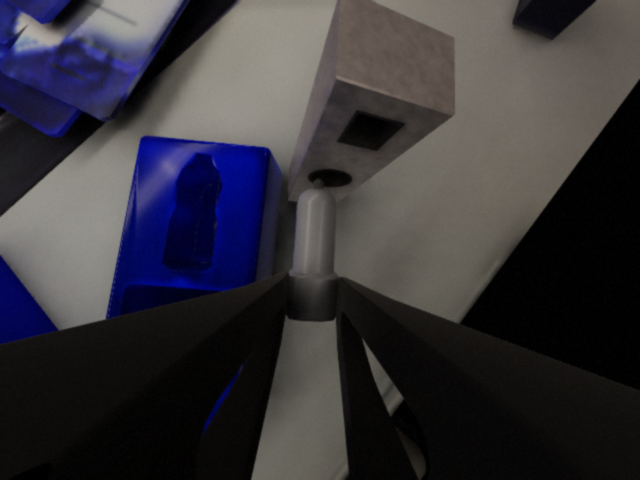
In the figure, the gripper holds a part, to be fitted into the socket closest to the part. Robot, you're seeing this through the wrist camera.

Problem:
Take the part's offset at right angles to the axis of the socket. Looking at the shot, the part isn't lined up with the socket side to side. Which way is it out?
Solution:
Left
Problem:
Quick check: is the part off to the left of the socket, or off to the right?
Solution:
It's off to the left.
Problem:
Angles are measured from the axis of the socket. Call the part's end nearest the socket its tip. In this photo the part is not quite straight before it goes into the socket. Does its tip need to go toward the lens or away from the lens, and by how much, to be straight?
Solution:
Away from the lens, 5°
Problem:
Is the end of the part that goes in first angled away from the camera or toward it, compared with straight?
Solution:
toward
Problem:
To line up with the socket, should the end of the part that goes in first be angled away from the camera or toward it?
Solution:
away
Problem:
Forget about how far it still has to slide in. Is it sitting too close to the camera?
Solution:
Yes
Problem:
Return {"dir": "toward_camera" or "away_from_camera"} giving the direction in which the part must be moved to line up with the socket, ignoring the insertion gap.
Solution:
{"dir": "away_from_camera"}
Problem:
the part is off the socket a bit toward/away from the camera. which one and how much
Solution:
toward, 7.5 mm
